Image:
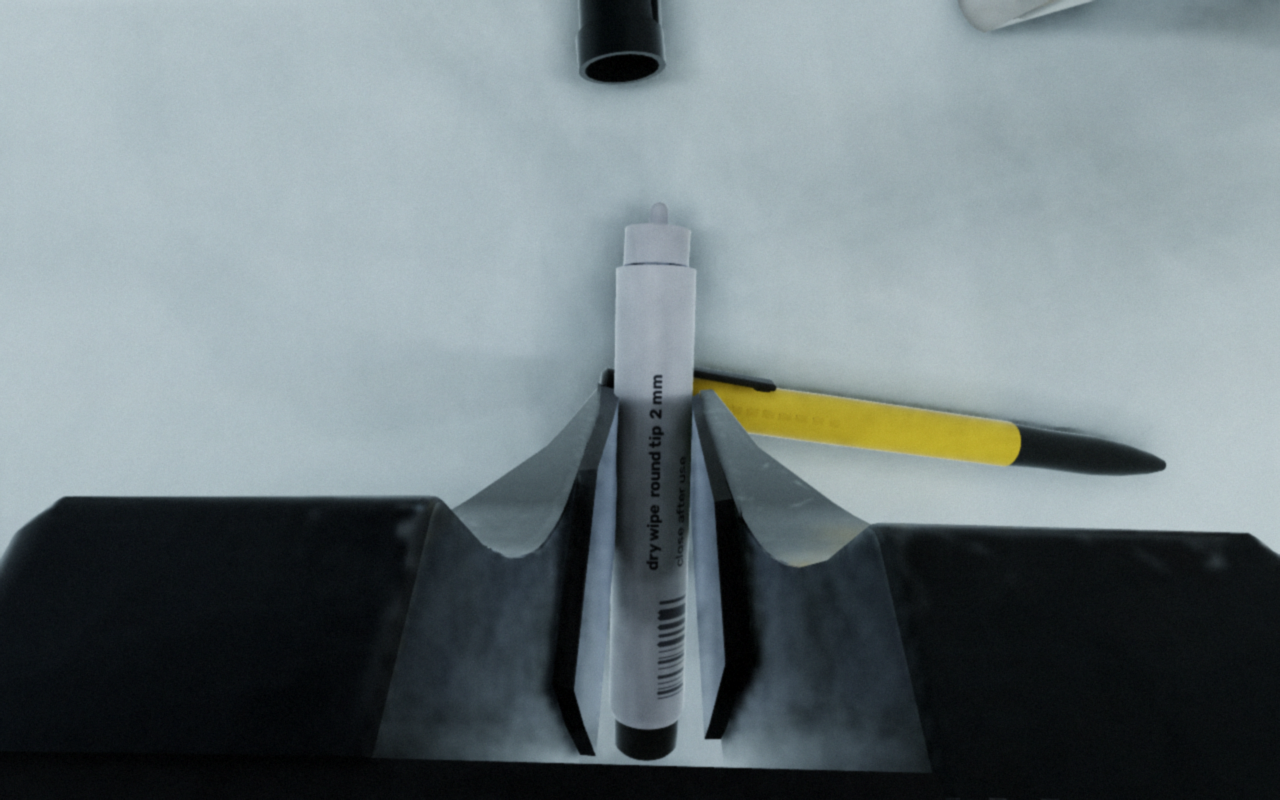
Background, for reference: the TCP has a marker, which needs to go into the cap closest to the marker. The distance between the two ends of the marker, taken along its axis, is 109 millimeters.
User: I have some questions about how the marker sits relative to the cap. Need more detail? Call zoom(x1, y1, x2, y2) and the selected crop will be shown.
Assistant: zoom(400, 0, 910, 510)
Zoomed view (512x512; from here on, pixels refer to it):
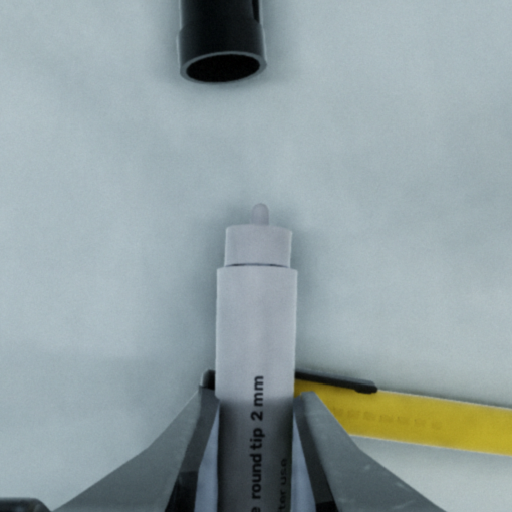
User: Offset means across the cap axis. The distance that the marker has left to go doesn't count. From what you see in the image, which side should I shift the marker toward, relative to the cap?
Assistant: The left
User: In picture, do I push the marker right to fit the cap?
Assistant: No
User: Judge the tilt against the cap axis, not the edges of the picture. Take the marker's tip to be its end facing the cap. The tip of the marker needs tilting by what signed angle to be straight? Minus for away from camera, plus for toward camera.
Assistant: +2°
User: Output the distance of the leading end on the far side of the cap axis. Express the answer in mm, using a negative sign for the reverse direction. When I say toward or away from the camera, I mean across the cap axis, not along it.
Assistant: 1.6
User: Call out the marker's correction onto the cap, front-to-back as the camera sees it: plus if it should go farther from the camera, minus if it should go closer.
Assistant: -1.6 mm
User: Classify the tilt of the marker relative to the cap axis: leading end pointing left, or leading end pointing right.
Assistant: Right
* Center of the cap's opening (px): [223, 69]
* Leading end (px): [260, 202]
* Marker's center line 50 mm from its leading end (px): [254, 459]
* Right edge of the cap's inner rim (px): [260, 65]
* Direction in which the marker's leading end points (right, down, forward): [0.02, -1.00, -0.06]
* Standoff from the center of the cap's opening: 24.9 mm
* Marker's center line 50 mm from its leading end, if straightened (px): [282, 457]
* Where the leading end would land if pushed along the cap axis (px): [249, 69]
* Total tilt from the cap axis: 7°
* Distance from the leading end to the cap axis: 5.1 mm
